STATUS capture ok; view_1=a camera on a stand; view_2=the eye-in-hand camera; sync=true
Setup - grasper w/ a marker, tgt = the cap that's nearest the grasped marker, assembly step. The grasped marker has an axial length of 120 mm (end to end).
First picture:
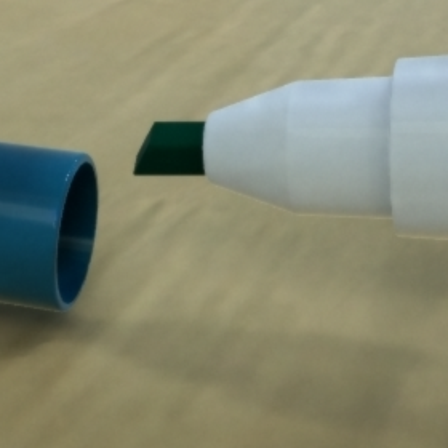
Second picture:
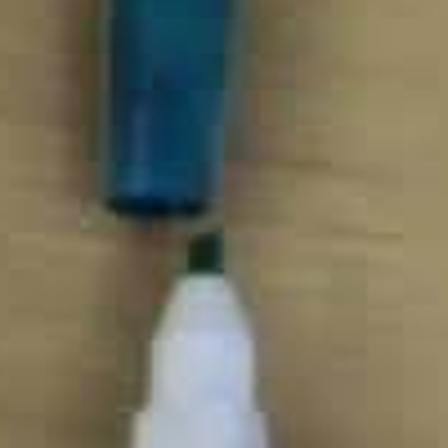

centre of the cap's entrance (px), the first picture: (77, 232)
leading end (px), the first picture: (131, 155)
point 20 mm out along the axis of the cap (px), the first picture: (295, 264)
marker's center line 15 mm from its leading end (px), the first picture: (293, 154)
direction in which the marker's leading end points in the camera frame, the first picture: [-0.96, 0.00, 0.26]
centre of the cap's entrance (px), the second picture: (156, 208)
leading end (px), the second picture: (208, 226)
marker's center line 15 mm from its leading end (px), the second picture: (205, 344)
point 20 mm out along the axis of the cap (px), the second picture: (147, 364)
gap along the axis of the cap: 3 mm
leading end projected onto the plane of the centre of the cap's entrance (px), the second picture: (210, 200)
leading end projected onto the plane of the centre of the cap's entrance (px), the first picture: (97, 150)
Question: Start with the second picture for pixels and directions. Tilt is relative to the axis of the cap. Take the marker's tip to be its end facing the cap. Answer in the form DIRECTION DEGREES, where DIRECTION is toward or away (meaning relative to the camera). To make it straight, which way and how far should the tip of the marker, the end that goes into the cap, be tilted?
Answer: toward 7.5
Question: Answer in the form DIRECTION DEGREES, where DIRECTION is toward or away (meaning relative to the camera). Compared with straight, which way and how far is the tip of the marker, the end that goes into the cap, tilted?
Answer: away 7.5
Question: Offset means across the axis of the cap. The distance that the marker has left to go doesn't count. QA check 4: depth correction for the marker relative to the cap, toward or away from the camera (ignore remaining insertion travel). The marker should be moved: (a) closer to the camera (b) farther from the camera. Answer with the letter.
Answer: b
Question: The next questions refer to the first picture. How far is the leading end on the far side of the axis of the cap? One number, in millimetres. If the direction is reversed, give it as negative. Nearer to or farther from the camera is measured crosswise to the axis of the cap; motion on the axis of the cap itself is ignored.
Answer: 3
